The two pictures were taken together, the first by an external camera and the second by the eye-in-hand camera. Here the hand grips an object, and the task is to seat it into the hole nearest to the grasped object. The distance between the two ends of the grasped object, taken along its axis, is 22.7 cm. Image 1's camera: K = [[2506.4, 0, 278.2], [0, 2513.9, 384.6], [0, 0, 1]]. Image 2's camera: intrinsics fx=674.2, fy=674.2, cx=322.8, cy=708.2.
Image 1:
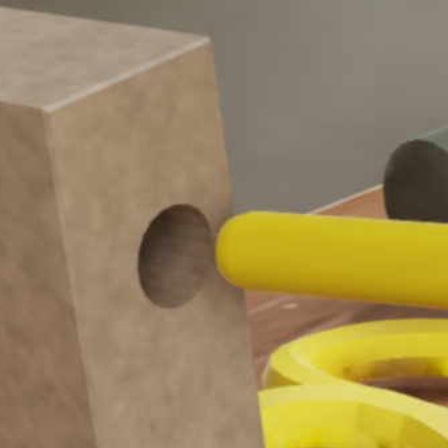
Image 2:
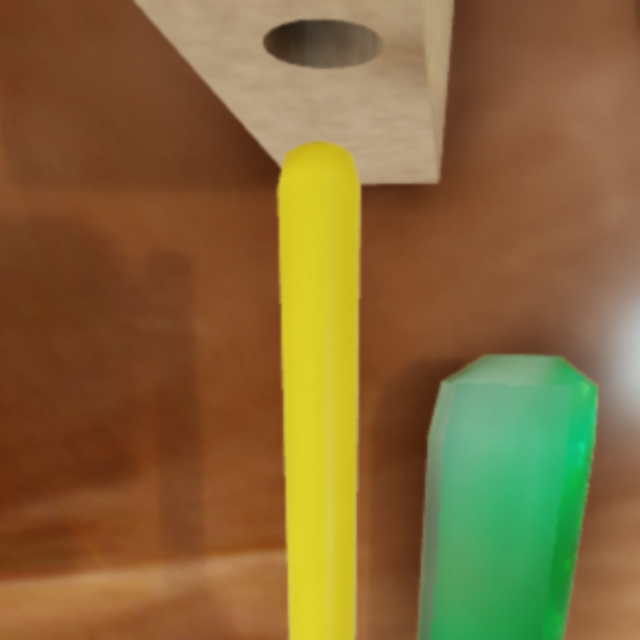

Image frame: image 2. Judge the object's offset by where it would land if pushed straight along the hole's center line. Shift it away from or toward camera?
Away
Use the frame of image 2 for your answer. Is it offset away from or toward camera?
Toward
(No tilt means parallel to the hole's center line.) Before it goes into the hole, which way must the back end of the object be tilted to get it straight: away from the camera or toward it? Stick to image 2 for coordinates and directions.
The back end must be tilted 5° away from the camera.
